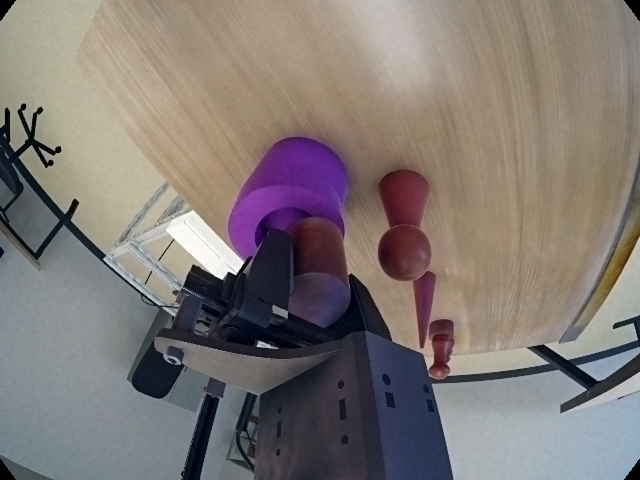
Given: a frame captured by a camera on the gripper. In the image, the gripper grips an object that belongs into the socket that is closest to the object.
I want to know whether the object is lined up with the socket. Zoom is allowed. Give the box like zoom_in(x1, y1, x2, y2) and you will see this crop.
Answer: zoom_in(220, 170, 390, 340)
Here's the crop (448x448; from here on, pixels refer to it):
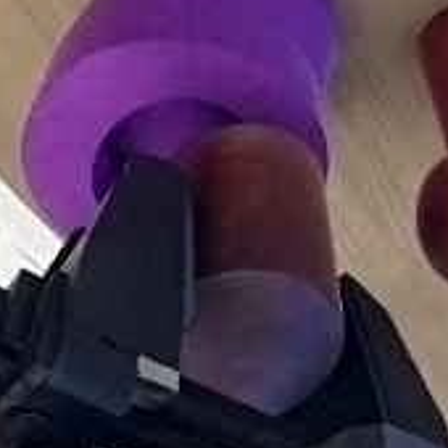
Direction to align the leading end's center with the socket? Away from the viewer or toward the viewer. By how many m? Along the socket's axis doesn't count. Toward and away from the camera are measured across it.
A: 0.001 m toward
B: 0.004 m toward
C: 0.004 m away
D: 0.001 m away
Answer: C
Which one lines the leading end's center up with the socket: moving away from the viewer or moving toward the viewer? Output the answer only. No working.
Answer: away
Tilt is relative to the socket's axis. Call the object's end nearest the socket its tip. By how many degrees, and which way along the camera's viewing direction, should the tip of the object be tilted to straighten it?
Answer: 5° toward the camera
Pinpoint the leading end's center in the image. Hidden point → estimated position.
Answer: (233, 207)
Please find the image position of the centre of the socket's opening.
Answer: (173, 175)
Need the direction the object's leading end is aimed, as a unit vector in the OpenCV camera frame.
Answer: [-0.02, -0.60, 0.80]
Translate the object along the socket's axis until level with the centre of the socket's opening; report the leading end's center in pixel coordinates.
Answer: (233, 165)
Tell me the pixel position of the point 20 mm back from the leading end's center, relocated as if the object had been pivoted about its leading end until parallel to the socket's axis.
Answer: (233, 282)
